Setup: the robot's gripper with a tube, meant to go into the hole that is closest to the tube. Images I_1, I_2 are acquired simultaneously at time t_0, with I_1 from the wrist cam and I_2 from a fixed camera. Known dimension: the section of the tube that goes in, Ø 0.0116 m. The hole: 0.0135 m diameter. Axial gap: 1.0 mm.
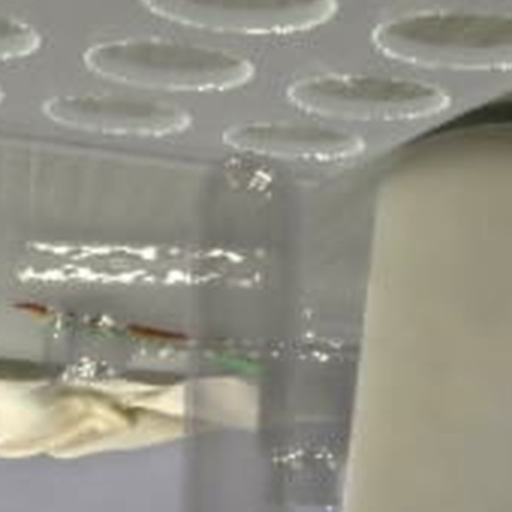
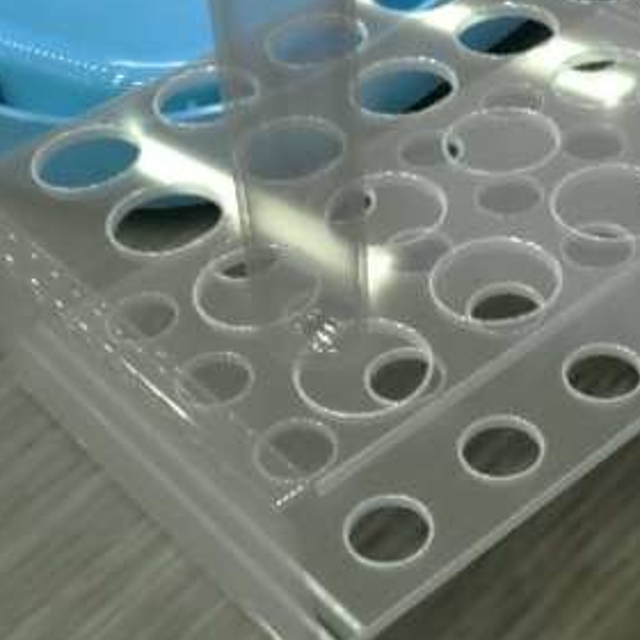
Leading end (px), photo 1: (251, 154)
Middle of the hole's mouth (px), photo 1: (294, 142)
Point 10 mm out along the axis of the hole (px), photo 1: (287, 240)
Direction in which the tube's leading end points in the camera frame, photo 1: [0.04, -1.00, 0.09]
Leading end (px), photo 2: (315, 357)
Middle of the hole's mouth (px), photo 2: (362, 364)
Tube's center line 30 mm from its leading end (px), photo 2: (289, 82)
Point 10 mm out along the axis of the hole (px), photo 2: (351, 289)
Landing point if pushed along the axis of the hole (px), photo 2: (317, 364)
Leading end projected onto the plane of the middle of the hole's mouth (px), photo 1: (251, 144)
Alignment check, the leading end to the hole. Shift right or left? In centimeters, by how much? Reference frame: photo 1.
Right, 0.44 cm
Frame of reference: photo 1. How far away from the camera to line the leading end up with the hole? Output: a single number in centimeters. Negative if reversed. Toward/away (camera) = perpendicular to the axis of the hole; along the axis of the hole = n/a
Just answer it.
-0.20
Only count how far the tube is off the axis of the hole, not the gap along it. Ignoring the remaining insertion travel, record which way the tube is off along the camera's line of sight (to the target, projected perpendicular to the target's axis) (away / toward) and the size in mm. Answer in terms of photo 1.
Away, 2.0 mm
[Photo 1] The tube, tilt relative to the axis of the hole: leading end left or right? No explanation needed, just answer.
Left
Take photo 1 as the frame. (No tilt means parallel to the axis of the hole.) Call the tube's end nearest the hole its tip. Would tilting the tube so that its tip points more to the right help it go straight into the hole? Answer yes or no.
yes
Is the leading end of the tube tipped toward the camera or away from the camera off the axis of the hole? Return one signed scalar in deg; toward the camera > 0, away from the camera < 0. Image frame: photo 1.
-5
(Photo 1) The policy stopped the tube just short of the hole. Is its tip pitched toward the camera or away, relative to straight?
Its tip is pitched away from the camera.
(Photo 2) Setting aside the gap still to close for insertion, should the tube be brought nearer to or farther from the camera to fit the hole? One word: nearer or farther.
nearer
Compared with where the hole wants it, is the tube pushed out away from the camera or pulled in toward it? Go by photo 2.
Pushed out
